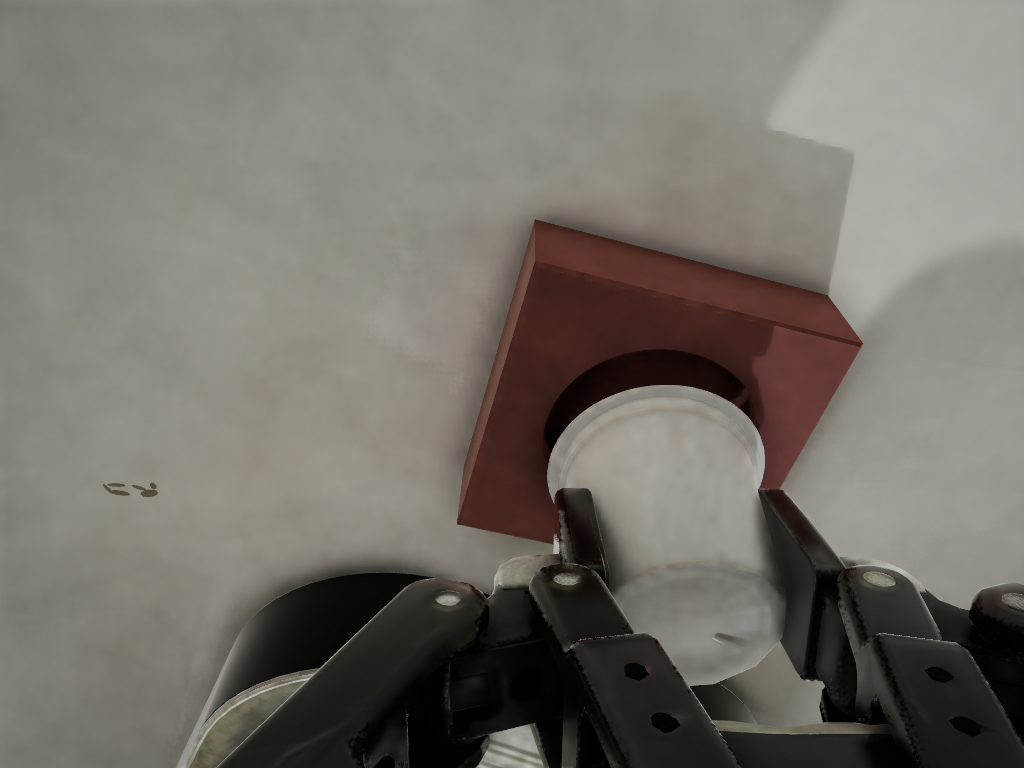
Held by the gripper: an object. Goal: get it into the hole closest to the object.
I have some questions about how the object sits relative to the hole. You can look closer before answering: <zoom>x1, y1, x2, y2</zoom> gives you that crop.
<zoom>420, 140, 950, 670</zoom>
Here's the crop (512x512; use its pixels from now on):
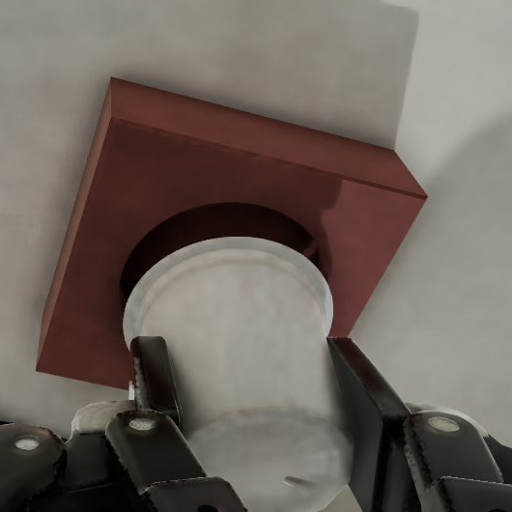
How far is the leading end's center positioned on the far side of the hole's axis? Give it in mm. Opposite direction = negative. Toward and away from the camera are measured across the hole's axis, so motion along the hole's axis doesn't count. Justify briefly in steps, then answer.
Leading end at (226, 319), hole at (222, 292)
Gap along the axis ≈ 5.6 mm
Pushed straight in, it lands at (223, 305)
Its miss has a component of 13.1 px further from the camera
Scale that way ≈ 3.19 px/mm
Offset = 13.1 / 3.19 = 4.1 mm
Final answer: +4.1
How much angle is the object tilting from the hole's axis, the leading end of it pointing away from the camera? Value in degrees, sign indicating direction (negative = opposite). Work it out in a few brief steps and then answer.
If it were straight, the object would be seen about 39° from end-on
It's seen about 41° from end-on
Its tail end leans 41 - 39 = 2° further from the camera, so its leading end points nearer to the camera
Final answer: -2
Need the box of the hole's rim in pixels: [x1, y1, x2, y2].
[118, 202, 327, 370]
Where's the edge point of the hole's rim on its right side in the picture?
(327, 271)
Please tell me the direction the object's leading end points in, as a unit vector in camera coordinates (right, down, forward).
[0.01, -0.56, 0.83]
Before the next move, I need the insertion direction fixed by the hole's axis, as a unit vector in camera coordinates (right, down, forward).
[0.02, -0.53, 0.85]
